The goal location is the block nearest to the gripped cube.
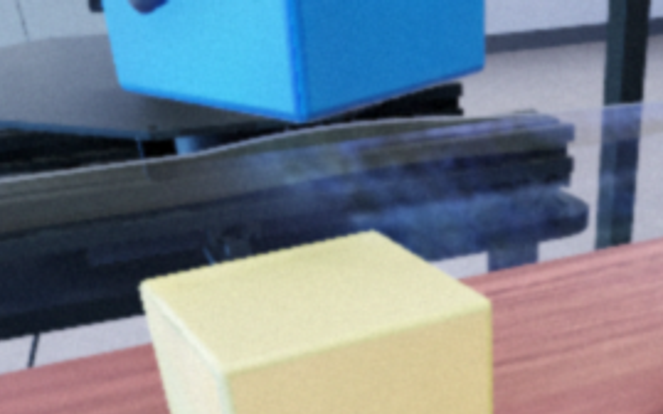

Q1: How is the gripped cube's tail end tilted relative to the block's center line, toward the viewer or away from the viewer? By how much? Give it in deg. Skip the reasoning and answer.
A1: 2° toward
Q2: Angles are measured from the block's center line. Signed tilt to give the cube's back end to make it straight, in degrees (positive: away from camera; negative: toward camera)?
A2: +2°
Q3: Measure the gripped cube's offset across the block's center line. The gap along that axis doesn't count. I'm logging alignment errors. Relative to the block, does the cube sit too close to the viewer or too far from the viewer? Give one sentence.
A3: It sits too far from the viewer.
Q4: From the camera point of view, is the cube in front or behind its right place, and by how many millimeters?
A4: Behind, 13.8 mm
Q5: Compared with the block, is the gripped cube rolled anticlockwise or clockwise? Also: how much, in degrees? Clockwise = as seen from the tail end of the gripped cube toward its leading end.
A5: 22° anticlockwise
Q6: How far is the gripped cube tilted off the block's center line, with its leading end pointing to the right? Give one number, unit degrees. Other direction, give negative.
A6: -1
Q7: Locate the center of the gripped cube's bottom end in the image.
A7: [306, 81]
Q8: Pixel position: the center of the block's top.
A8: [309, 288]
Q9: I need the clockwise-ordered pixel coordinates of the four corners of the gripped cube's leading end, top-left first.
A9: [115, 91], [309, 49], [488, 72], [303, 127]
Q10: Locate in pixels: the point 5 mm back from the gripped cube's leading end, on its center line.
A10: [301, 31]
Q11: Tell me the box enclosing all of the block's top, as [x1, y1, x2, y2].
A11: [133, 227, 500, 375]
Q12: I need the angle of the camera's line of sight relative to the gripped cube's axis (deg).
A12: 79
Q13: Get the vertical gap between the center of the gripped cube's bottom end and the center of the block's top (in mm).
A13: 18.5
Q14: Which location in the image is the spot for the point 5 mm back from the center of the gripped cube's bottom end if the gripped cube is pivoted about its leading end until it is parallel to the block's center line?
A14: [300, 31]
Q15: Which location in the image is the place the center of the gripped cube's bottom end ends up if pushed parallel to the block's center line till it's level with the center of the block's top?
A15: [326, 245]
